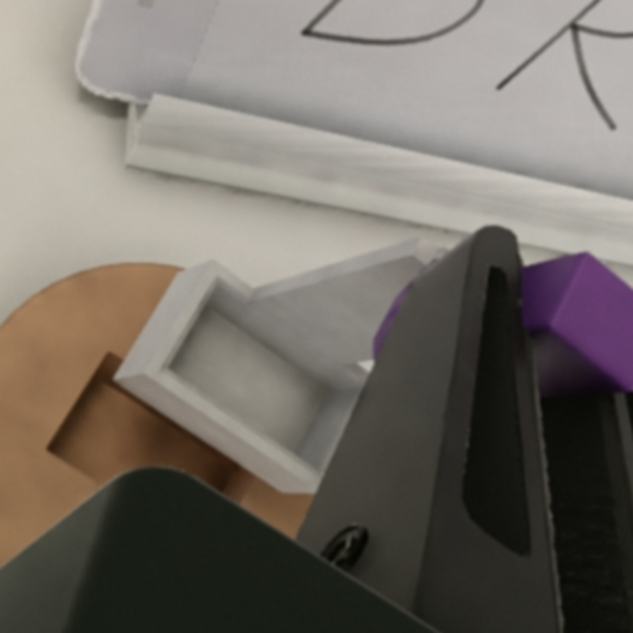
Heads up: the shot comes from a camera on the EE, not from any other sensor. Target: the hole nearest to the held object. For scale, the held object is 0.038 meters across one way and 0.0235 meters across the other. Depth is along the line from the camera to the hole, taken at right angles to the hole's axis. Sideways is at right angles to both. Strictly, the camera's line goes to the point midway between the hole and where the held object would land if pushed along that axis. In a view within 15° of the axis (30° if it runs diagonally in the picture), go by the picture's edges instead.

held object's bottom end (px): [231, 383]
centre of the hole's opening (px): [160, 451]
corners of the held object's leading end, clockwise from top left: [178, 271], [340, 387], [283, 493], [111, 380]
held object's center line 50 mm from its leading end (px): [366, 361]
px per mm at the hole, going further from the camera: 4.8
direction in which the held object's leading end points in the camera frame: [-0.49, 0.11, 0.87]
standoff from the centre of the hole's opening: 32 mm
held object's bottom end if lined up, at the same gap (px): [220, 417]
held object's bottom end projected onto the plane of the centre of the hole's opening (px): [171, 421]
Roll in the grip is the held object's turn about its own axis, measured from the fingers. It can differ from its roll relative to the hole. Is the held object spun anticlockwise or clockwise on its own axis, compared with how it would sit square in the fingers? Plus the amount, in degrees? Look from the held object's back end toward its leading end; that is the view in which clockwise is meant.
clockwise, 1°
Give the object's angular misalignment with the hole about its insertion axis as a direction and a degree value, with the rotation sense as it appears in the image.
anticlockwise 2 deg
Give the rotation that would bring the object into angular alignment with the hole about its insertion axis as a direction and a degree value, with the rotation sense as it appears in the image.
clockwise 2 deg
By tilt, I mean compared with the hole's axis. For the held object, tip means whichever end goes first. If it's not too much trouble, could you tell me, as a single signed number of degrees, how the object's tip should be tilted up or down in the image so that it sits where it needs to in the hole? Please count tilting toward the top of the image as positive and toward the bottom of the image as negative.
-9°
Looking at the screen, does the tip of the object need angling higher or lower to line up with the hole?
Lower
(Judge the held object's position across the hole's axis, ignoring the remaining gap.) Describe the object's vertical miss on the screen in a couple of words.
Too far up
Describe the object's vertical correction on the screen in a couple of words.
Move it down
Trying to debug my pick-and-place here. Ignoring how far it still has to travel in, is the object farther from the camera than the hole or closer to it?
Farther
